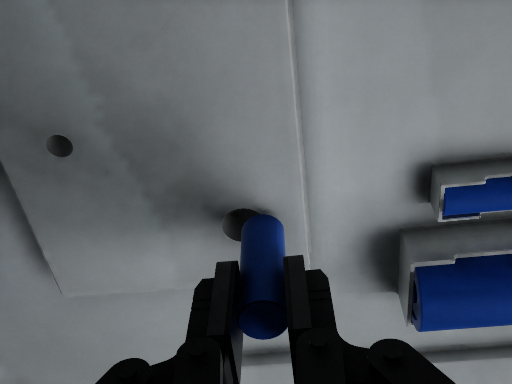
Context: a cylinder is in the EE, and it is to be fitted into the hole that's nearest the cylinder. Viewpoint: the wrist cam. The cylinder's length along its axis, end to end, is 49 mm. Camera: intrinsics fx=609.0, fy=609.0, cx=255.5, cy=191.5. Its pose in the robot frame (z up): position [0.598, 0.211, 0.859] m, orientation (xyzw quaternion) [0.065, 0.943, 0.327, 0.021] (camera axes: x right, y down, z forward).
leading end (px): (262,231)
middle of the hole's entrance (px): (243,225)
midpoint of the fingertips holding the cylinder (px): (263,293)
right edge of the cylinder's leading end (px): (284,231)
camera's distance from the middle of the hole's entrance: 23.3 cm
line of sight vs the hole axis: 41°
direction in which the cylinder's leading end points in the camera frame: [0.01, -0.51, 0.86]
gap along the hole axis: 3 mm
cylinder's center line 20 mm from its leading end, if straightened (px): (263,269)
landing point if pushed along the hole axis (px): (262,225)

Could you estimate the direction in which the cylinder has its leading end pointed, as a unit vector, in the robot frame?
[0.01, 0.14, -0.99]

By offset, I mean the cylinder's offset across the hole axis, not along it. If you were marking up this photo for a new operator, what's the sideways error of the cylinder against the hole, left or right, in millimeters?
Right, 7 mm

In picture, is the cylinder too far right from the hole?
Yes

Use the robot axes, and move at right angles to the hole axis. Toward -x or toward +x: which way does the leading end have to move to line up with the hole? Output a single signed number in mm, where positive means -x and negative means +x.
-7

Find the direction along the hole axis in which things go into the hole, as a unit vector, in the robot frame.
[0.00, 0.00, -1.00]

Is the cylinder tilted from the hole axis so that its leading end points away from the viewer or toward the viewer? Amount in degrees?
away, 8°

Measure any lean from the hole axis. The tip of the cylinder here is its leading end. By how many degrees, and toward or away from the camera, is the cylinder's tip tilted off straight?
8 degrees, away from the camera.

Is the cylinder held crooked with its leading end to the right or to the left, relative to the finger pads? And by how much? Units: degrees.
0°

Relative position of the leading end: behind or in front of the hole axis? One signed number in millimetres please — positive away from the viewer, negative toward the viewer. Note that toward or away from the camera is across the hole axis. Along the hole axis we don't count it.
0

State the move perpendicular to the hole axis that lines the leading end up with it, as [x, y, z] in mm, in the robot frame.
[7.2, -1.0, 0.0]
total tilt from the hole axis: 8°
